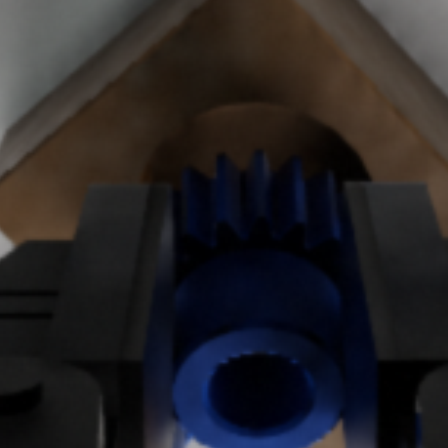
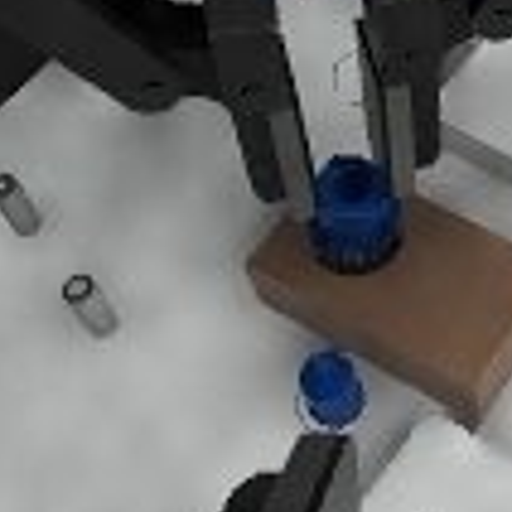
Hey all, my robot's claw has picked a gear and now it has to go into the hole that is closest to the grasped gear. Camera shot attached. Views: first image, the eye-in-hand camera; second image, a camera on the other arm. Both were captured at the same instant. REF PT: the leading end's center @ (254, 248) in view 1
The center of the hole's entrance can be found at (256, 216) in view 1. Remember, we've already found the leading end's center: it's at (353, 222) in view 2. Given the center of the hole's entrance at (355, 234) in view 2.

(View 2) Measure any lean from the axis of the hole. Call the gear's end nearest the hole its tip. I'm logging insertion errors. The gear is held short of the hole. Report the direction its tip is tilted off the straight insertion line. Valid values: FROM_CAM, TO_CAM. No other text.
FROM_CAM
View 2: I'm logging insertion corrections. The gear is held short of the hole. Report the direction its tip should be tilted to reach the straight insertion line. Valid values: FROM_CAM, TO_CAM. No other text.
TO_CAM
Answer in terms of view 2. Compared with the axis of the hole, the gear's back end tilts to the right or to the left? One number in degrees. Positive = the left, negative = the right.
-5
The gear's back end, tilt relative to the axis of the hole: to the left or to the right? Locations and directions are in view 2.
right
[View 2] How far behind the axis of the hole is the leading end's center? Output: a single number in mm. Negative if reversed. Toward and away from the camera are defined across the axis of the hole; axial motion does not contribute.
-0.5
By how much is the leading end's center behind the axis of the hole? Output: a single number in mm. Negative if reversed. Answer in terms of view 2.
-0.5
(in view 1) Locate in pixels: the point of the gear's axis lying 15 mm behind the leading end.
(257, 352)
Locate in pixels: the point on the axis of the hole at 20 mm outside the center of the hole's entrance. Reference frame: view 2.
(342, 187)
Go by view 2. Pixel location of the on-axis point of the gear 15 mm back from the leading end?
(351, 195)
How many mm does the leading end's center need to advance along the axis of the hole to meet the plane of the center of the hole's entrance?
5.8 mm
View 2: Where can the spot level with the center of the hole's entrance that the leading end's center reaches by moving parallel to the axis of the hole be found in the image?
(357, 235)
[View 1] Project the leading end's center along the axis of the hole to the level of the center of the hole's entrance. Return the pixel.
(258, 221)
